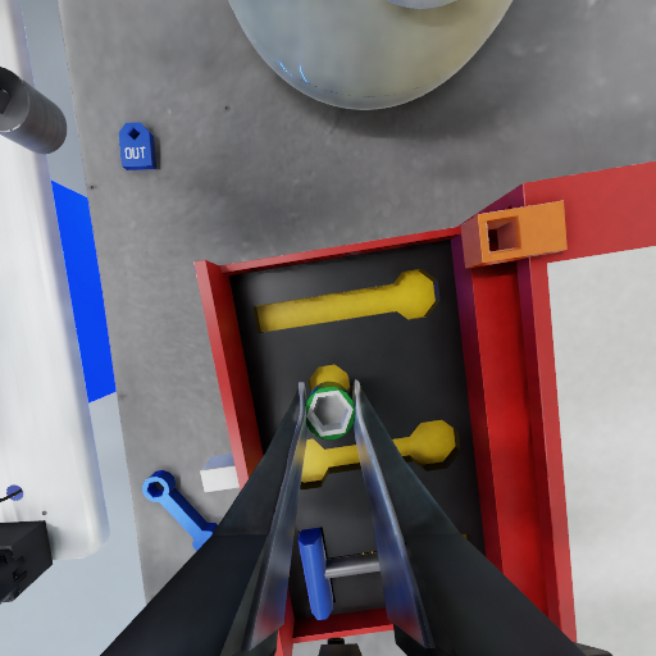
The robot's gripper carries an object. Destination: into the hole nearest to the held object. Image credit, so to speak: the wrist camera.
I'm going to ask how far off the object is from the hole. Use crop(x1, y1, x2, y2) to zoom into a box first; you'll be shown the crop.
crop(300, 330, 430, 460)
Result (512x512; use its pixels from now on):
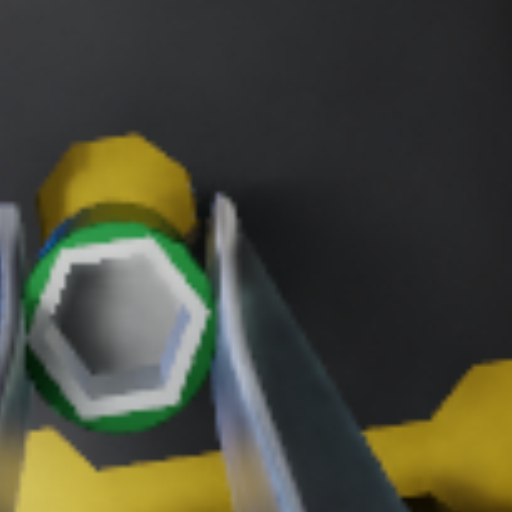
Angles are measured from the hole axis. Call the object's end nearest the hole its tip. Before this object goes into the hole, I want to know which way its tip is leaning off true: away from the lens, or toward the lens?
Away from the lens
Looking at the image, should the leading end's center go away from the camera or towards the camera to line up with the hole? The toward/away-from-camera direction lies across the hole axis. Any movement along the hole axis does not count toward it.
Towards
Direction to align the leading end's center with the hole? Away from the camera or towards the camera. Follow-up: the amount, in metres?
Towards, 0.0037 m
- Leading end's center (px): (116, 283)
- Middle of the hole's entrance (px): (116, 216)
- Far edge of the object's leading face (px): (117, 369)
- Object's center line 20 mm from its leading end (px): (117, 317)
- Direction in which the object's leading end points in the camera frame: [0.00, 0.14, 0.99]
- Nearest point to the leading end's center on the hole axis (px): (116, 256)
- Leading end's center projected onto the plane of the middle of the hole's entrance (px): (116, 239)
